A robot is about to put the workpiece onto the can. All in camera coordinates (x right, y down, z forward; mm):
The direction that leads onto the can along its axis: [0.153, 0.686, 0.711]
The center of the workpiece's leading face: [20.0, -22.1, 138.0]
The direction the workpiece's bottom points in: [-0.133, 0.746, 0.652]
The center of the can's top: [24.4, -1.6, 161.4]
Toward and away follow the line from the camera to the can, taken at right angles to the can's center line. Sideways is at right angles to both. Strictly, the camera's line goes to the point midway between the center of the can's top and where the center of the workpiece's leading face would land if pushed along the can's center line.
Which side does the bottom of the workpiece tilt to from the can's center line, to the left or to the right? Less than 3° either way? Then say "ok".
Left

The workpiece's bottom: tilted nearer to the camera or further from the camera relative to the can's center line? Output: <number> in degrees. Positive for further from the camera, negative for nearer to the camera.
-6

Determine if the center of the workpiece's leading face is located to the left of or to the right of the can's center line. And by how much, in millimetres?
0 mm

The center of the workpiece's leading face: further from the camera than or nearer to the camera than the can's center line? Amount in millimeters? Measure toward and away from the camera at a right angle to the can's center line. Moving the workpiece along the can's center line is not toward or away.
Nearer, 2 mm
